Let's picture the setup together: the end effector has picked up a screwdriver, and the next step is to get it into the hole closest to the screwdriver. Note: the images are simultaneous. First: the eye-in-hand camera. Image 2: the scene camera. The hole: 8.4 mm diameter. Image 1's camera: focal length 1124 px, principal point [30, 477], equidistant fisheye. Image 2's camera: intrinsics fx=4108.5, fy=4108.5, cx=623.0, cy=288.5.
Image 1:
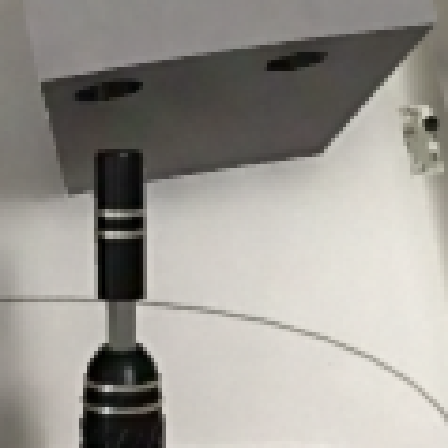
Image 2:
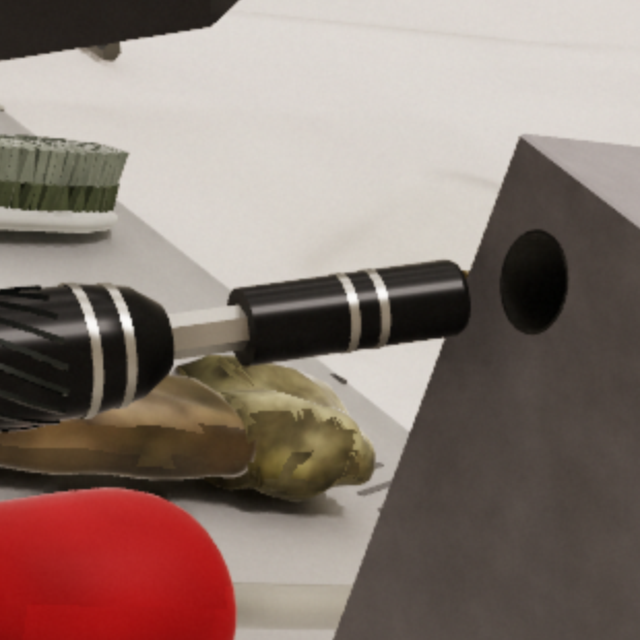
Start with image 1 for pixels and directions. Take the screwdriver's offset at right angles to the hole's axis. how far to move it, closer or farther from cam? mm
closer, 2.0 mm
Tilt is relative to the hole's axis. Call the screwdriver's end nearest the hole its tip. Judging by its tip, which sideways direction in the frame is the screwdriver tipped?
Right
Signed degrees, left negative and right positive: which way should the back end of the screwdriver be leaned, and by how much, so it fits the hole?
+10°
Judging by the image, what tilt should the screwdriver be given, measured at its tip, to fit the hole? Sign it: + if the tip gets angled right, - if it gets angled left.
-10°
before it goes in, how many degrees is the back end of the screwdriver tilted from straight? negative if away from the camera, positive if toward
-17°
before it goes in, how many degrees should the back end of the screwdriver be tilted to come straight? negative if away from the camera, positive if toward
+17°
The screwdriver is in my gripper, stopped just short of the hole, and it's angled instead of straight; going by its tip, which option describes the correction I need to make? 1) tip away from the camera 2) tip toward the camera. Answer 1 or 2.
1
